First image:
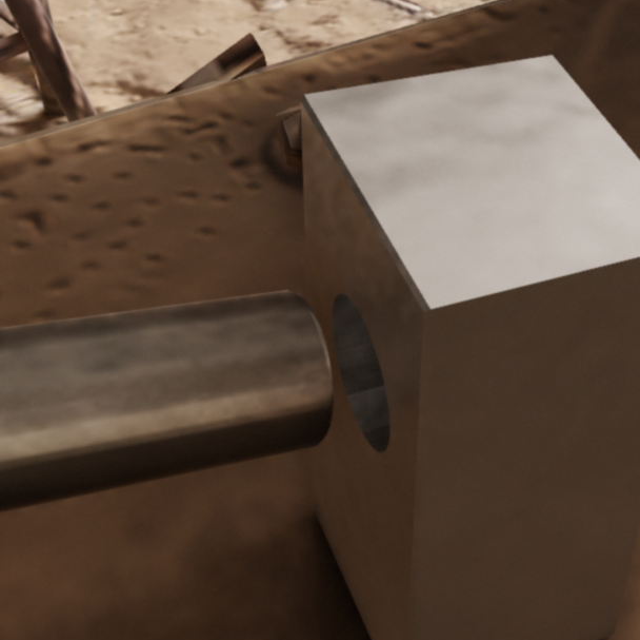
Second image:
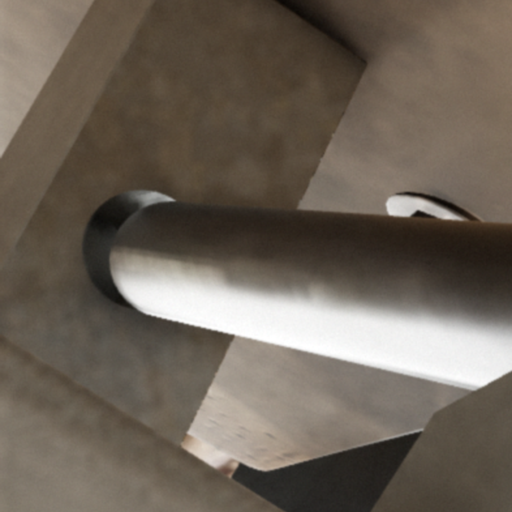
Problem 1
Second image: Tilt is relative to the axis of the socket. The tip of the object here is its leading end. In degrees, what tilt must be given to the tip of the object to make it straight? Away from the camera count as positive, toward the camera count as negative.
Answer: -7°
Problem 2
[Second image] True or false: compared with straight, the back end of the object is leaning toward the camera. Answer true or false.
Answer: true
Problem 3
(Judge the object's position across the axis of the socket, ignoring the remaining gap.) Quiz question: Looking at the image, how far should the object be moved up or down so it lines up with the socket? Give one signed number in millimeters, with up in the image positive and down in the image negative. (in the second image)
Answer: +2.4 mm
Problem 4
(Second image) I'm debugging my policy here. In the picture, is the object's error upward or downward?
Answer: Downward
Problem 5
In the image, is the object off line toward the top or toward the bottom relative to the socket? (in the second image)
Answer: Toward the bottom
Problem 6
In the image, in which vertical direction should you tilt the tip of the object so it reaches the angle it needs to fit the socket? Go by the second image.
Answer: Down
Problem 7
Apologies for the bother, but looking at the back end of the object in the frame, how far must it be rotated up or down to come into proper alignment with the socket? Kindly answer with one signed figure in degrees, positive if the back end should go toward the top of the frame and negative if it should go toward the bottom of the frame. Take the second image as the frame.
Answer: +6°
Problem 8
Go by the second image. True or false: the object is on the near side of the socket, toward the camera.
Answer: False
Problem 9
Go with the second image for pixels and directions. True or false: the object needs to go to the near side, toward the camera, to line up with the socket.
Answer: True
